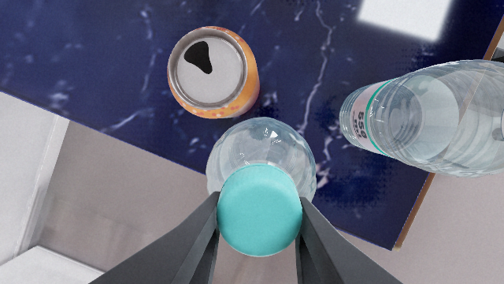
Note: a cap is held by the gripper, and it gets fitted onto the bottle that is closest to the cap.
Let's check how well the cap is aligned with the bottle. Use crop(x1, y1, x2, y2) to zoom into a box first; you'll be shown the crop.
crop(180, 114, 350, 284)
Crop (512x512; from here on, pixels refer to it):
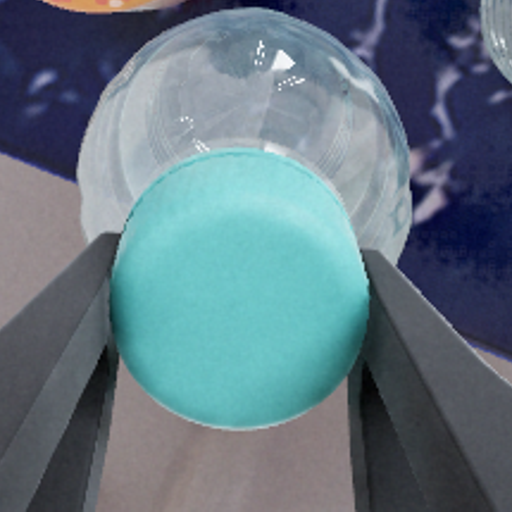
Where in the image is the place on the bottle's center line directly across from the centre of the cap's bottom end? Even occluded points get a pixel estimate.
(237, 259)
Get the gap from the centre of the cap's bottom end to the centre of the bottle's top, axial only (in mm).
1.9
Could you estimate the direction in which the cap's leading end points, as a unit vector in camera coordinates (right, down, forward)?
[0.02, -0.20, 0.98]
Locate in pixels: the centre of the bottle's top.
(238, 255)
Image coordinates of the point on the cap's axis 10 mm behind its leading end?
(238, 293)
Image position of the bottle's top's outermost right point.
(357, 266)
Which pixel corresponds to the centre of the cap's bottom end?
(237, 260)
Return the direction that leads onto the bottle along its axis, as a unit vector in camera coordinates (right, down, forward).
[0.05, -0.09, 0.99]
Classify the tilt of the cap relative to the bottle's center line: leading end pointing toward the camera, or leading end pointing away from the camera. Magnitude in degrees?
6° toward
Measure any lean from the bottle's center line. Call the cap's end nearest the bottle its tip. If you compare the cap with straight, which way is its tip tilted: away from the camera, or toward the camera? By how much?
Toward the camera, 6 degrees
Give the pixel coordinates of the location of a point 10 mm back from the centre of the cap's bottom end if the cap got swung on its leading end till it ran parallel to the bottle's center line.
(235, 284)
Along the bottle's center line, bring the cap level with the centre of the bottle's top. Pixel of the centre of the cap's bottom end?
(238, 256)
